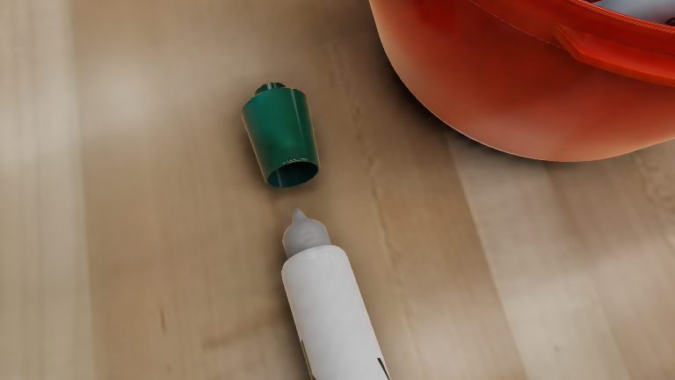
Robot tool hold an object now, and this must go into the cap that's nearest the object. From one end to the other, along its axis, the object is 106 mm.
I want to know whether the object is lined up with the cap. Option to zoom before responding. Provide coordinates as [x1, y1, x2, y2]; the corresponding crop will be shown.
[140, 50, 460, 370]
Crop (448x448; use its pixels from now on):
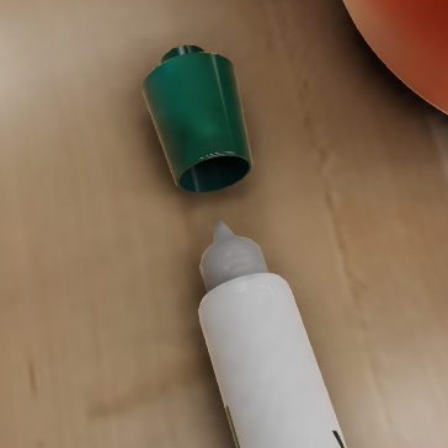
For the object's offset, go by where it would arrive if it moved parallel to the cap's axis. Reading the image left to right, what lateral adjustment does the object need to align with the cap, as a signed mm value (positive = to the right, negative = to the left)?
+1.6 mm
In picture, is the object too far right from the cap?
No
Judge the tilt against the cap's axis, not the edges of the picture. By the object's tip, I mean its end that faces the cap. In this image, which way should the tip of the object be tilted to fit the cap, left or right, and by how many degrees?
Right, 3 degrees
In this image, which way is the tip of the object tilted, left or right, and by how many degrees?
Left, 3 degrees
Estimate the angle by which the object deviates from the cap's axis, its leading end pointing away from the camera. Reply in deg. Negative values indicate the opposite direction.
2
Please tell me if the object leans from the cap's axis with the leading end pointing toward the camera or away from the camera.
Away
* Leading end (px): (218, 221)
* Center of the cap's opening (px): (214, 174)
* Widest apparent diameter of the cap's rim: 73 px
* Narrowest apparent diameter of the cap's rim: 32 px
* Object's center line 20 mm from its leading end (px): (249, 317)
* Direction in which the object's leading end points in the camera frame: [-0.30, -0.85, 0.43]
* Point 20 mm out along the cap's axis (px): (240, 268)
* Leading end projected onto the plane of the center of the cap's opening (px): (206, 177)
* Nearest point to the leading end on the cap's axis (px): (226, 218)
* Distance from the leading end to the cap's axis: 1.7 mm
